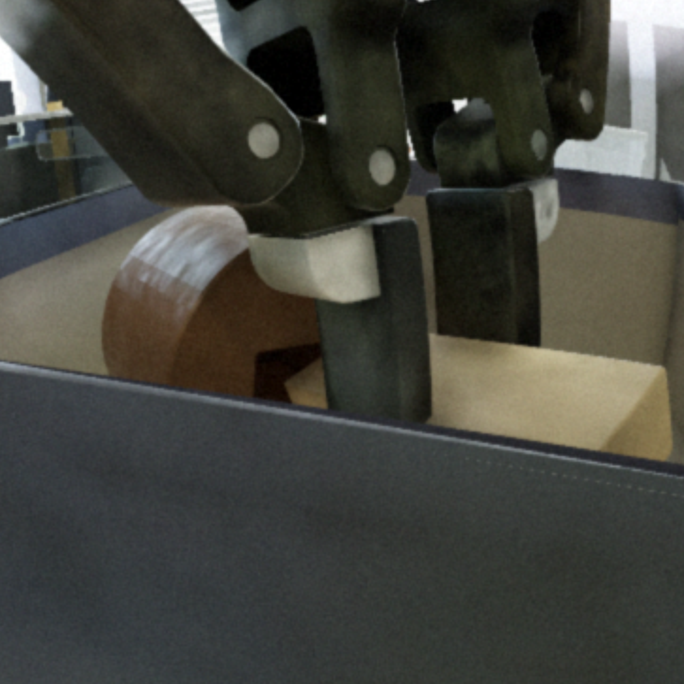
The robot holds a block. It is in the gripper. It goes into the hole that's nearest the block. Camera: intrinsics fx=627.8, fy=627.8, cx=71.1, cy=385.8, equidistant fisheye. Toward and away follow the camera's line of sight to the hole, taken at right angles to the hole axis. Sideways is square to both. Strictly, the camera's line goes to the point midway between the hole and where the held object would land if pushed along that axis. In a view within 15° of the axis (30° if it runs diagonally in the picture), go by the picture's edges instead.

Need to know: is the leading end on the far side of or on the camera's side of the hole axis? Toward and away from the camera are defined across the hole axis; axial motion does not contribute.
Far side
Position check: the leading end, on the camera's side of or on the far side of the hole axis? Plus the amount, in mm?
4.1 mm to the far side
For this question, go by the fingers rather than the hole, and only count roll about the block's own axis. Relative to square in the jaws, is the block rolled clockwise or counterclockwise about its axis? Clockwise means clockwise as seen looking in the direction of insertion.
Counterclockwise
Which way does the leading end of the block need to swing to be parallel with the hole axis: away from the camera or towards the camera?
Towards
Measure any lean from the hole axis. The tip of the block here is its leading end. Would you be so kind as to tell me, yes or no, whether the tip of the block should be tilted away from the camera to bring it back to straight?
No
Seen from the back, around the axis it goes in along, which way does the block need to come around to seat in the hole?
Clockwise
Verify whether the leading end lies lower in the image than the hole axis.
No
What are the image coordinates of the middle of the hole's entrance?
[303, 377]
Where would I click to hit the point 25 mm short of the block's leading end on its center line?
[407, 398]
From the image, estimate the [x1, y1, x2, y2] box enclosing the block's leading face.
[282, 325, 385, 437]
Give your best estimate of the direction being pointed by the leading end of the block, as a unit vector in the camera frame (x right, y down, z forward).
[-0.19, -0.15, 0.97]
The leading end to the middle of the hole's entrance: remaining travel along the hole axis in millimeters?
5.8 mm
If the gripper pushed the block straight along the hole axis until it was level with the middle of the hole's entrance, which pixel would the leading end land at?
[321, 371]
